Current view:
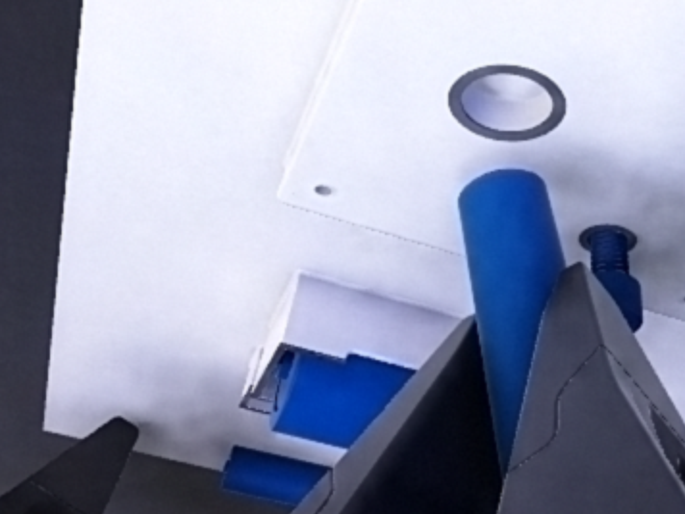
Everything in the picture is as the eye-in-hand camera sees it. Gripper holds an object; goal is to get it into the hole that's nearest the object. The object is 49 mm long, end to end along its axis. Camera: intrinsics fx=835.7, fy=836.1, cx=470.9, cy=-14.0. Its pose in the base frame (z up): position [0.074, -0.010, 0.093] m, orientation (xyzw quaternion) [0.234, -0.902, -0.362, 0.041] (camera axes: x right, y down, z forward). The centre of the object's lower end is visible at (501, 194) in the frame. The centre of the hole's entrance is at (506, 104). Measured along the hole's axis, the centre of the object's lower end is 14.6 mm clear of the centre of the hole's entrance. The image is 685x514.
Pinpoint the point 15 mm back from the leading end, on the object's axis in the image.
(517, 270)
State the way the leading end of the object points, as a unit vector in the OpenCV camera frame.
[-0.15, -0.66, 0.74]
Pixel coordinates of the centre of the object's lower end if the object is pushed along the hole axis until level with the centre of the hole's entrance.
(507, 129)
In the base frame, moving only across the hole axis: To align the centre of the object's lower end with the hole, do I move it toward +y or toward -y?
-y
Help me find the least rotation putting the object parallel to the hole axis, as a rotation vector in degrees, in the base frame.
[-7, 12, 0]
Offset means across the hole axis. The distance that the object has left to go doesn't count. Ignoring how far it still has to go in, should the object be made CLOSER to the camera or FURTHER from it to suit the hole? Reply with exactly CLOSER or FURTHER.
CLOSER
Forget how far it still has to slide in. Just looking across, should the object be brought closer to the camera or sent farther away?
closer
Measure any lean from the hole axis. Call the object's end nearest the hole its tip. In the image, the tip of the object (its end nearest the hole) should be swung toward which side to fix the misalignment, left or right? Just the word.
right
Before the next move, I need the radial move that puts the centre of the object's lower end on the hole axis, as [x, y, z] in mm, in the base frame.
[3.5, -6.3, 0.0]
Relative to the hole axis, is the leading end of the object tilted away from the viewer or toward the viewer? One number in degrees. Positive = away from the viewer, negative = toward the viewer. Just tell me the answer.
1
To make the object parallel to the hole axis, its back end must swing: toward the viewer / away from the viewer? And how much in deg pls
1° away
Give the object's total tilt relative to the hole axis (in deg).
14
